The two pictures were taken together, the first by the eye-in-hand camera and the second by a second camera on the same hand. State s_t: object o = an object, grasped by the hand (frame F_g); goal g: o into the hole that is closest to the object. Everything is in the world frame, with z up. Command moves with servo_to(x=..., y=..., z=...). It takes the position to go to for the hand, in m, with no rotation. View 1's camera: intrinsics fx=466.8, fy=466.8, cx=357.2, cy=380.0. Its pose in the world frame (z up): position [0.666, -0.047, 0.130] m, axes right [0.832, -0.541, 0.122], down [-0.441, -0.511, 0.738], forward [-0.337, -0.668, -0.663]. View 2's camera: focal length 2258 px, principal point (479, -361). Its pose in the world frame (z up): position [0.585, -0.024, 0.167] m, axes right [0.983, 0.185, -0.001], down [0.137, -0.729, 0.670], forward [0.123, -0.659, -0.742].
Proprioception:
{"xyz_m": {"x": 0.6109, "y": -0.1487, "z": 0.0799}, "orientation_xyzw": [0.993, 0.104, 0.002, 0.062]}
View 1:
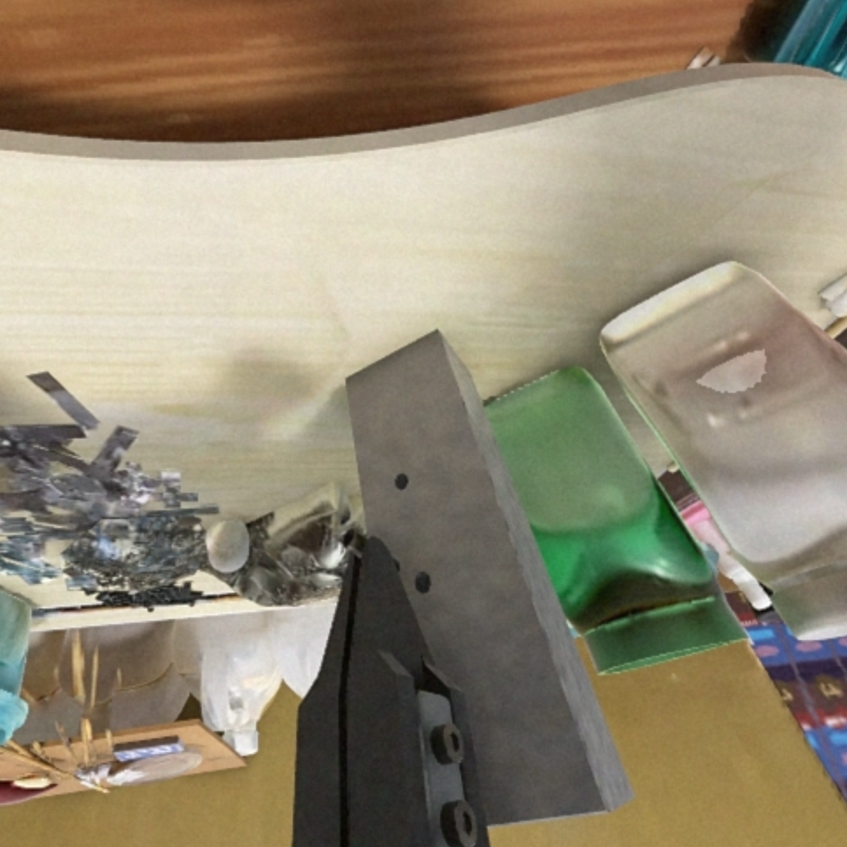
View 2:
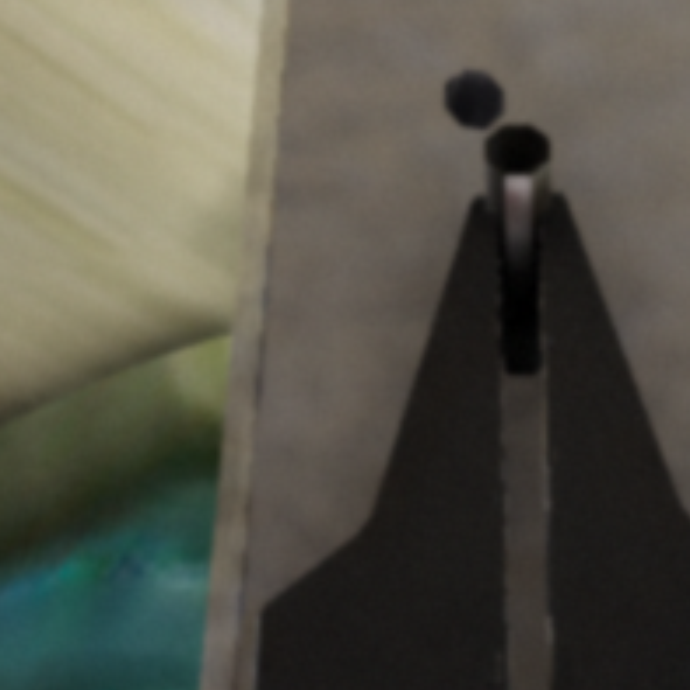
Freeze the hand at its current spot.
servo_to(x=0.6109, y=-0.1487, z=0.0799)
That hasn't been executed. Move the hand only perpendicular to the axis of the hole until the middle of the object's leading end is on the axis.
servo_to(x=0.6108, y=-0.1487, z=0.0799)
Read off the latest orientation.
[0.993, 0.104, 0.002, 0.062]
